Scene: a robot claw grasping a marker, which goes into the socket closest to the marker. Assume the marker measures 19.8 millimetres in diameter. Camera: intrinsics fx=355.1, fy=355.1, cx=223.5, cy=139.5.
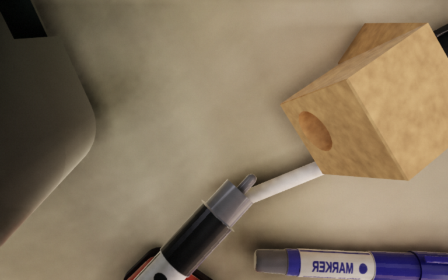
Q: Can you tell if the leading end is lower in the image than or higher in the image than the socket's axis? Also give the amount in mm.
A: 0 mm
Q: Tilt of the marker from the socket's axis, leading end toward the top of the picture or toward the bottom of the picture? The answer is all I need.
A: Up
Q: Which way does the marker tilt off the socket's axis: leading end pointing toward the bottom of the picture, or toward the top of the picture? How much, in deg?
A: Up, 11°
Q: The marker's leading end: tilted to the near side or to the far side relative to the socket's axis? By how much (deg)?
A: Near side, 10°
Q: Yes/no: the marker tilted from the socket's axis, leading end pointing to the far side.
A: No
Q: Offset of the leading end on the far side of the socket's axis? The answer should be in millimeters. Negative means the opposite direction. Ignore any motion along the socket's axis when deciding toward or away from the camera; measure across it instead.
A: 7
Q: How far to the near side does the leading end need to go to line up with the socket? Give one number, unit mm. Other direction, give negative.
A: 7
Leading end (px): (254, 175)
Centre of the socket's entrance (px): (314, 131)
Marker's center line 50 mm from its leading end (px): (176, 260)
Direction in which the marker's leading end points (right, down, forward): [0.68, -0.73, 0.08]
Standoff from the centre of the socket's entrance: 32 mm
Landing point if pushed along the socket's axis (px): (309, 135)
